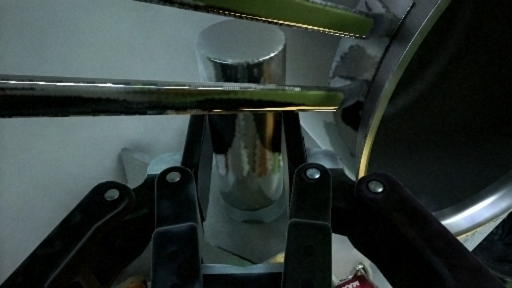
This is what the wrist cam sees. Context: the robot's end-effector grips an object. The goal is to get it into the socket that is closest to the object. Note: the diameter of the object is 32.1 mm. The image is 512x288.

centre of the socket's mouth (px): (254, 198)
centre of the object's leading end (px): (250, 185)
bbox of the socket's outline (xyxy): [220, 176, 286, 224]
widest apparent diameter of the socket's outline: 66 px
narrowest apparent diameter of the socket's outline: 48 px
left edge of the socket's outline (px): (221, 197)
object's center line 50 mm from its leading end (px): (245, 108)
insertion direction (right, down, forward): [-0.03, 0.79, 0.61]
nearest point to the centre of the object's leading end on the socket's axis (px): (254, 191)
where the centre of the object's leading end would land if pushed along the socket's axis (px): (250, 192)
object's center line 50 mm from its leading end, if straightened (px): (254, 99)

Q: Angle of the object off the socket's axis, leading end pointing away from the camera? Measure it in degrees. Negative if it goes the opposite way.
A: 7

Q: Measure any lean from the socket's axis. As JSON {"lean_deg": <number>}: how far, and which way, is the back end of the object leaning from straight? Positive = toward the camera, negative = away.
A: {"lean_deg": 7}

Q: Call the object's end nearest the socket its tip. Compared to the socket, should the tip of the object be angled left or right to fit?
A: Left.

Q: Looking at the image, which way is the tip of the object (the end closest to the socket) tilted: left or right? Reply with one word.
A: right

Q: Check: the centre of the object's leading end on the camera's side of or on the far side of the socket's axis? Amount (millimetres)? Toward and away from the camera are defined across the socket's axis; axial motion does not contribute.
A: far side, 3.8 mm

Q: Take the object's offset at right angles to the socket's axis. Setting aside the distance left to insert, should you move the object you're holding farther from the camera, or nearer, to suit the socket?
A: Nearer
